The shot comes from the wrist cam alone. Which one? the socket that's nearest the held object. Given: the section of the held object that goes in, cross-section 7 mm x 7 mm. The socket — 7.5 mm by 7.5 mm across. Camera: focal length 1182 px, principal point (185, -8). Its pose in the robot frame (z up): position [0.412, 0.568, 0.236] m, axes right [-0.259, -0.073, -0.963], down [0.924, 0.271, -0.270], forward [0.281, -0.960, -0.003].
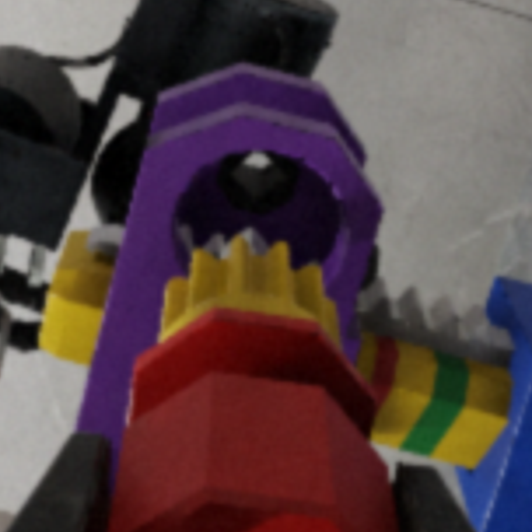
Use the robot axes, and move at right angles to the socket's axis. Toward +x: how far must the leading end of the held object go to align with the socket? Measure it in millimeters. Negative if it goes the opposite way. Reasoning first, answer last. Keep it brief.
Move to the right ≈ 1.9 mm, along [-0.29, -0.03, -0.96]
Move further from the camera ≈ -4.3 mm, along [0.95, 0.09, -0.29]
x: 1.9 × -0.29 + -4.3 × 0.95 = -4.6 mm
Answer: -4.6
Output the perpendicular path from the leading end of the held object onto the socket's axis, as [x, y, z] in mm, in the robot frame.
[-4.6, -0.4, -0.5]
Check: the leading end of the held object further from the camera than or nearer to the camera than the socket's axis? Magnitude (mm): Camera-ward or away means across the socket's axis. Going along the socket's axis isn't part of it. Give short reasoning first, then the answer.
Leading end at (248, 242), socket at (257, 175)
Gap along the axis ≈ 22.0 mm
Pushed straight in, it lands at (248, 197)
Its miss has a component of 21.3 px further from the camera
Scale that way ≈ 4.99 px/mm
Offset = 21.3 / 4.99 = 4.3 mm
Answer: further, 4.3 mm
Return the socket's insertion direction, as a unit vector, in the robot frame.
[0.09, -1.00, 0.00]
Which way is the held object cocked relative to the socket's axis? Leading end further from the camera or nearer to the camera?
nearer
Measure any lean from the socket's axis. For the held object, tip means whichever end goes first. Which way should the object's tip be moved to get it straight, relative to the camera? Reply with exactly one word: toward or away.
away
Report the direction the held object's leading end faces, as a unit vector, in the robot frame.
[0.00, -1.00, 0.02]
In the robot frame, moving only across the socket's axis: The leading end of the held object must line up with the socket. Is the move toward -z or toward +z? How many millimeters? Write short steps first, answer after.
Move to the right ≈ 1.9 mm, along [-0.29, -0.03, -0.96]
Move further from the camera ≈ -4.3 mm, along [0.95, 0.09, -0.29]
z: 1.9 × -0.96 + -4.3 × -0.29 = -0.6 mm
Answer: -z, 0.6 mm
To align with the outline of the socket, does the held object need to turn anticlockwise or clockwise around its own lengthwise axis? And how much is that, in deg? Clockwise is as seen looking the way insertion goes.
anticlockwise, 7 degrees
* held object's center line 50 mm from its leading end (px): (248, 424)
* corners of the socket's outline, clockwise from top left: (229, 175), (258, 148), (286, 176), (257, 203)
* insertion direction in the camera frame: [0.05, -0.18, 0.98]
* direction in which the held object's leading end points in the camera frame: [0.05, -0.28, 0.96]
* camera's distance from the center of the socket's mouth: 22.9 cm
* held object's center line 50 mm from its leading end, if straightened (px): (250, 389)
